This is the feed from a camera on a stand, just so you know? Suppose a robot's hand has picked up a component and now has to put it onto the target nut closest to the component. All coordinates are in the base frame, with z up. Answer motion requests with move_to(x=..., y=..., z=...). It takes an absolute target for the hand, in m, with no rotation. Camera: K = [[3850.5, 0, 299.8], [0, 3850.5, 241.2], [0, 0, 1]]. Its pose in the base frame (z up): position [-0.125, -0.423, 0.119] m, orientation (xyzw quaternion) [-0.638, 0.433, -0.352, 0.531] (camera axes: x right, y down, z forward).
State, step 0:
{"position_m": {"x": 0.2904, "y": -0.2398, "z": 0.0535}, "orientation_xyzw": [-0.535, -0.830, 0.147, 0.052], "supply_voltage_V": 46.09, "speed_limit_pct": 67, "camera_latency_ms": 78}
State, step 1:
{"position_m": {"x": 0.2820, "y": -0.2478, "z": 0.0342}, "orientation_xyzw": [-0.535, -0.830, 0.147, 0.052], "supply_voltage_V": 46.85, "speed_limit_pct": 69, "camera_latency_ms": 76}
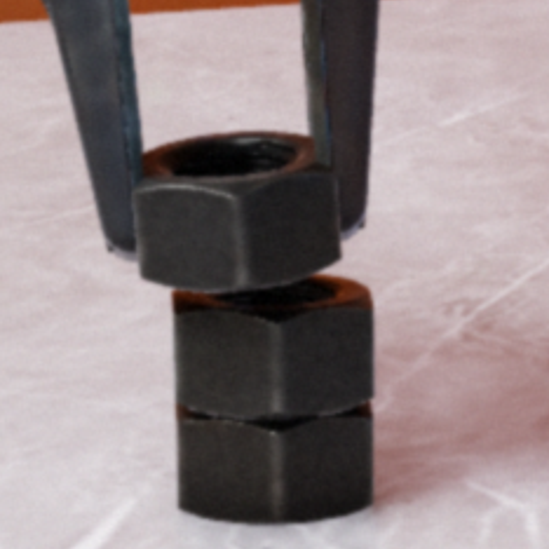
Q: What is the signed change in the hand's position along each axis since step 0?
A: {"x": -0.0084, "y": -0.0080, "z": -0.0193}
